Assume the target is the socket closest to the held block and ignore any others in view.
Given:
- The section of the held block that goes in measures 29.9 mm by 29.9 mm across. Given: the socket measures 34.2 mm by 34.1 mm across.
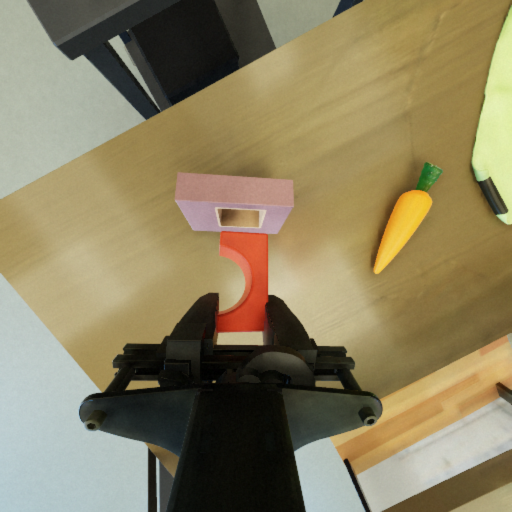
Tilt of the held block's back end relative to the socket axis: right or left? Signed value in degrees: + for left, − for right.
-1

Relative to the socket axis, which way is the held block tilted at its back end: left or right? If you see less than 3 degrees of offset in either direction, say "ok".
ok

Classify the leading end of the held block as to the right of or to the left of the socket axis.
Right

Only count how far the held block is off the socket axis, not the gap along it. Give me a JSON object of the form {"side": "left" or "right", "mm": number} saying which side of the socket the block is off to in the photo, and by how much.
{"side": "right", "mm": 1.6}

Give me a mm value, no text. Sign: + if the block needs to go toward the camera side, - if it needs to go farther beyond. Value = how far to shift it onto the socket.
-21.2

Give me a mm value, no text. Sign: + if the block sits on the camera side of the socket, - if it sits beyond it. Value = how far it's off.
21.2

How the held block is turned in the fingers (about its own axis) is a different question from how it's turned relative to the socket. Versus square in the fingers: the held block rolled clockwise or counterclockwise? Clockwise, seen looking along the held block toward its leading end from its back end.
Clockwise

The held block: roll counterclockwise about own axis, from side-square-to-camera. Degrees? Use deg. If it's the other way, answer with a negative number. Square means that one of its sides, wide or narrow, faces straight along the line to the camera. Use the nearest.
-7
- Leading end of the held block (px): (242, 238)
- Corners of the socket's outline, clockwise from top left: (217, 208), (264, 210), (259, 227), (220, 225)
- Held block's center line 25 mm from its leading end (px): (241, 275)
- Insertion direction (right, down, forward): [0.01, -0.97, 0.23]
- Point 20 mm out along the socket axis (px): (239, 242)
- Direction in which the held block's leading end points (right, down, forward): [0.00, -0.98, 0.21]
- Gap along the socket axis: 23.6 mm
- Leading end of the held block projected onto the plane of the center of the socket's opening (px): (242, 207)
